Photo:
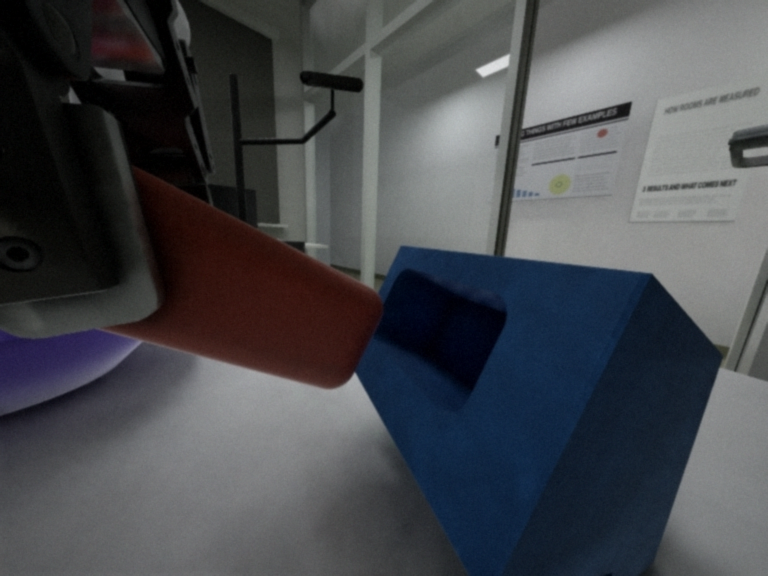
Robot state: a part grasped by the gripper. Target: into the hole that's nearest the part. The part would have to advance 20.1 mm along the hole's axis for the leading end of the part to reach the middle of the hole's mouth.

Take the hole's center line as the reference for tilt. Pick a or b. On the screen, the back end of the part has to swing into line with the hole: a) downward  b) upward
a
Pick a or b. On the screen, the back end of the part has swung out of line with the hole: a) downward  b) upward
b
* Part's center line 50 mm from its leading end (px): [215, 268]
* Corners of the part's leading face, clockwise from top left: [342, 282], [390, 309], [350, 389], [317, 330]
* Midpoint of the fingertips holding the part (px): [177, 306]
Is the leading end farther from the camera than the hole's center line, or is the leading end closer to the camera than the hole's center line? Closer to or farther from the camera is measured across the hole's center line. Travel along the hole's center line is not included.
Farther
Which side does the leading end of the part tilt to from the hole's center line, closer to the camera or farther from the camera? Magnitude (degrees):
Farther, 1°
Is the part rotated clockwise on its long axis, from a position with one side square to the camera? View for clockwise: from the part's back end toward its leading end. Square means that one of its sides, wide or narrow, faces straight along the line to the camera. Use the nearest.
Yes
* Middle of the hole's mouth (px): [419, 321]
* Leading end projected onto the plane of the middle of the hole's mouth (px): [384, 336]
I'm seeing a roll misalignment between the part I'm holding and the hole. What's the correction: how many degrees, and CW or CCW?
2° CW
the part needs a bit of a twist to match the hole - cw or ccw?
cw
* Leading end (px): [345, 322]
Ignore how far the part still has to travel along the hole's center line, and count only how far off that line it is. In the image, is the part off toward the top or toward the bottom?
Bottom
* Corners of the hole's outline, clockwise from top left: [401, 266], [517, 298], [454, 427], [369, 333]
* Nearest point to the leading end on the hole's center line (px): [376, 303]
